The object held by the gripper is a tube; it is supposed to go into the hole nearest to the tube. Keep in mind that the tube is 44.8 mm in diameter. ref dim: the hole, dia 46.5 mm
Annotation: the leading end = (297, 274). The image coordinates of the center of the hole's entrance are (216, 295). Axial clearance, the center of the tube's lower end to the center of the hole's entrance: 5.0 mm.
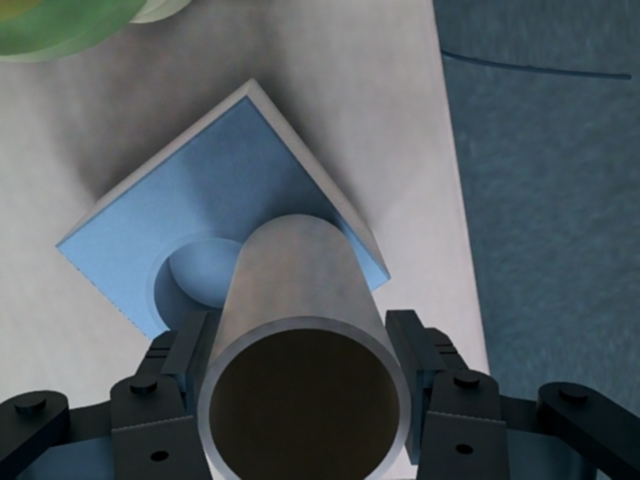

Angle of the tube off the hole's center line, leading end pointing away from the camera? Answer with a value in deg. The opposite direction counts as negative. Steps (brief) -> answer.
If it were straight, the tube would be seen about 25° from end-on
It's seen about 18° from end-on
Its rear end leans 25 - 18 = 7° toward the camera, so its leading end points away from the camera
Answer: 7
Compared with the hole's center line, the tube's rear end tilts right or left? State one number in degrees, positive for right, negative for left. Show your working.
Leading end at (297, 274)
50 mm back along its center line: (300, 327)
If it were straight, that would be at (302, 346)
The difference has a component of 4.0 px left
At about 3.47 px/mm, that's 4.0 / 3.47 = 1.2 mm
Its rear end leans asin(1.2 / 50) = 1° that way, so its leading end points right
Answer: -1
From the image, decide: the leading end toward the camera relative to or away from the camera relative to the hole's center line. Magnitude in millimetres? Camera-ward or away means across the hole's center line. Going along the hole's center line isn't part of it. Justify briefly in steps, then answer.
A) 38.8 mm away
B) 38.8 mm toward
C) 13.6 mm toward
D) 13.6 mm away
Leading end at (297, 274), hole at (216, 295)
Gap along the axis ≈ 5.0 mm
Pushed straight in, it lands at (297, 268)
Its miss has a component of 32.9 px toward the camera
Scale that way ≈ 2.42 px/mm
Offset = 32.9 / 2.42 = 13.6 mm
Answer: C
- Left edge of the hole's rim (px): (153, 291)
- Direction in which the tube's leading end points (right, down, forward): [-0.05, -0.25, 0.97]
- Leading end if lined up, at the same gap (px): (215, 301)
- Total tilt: 7°
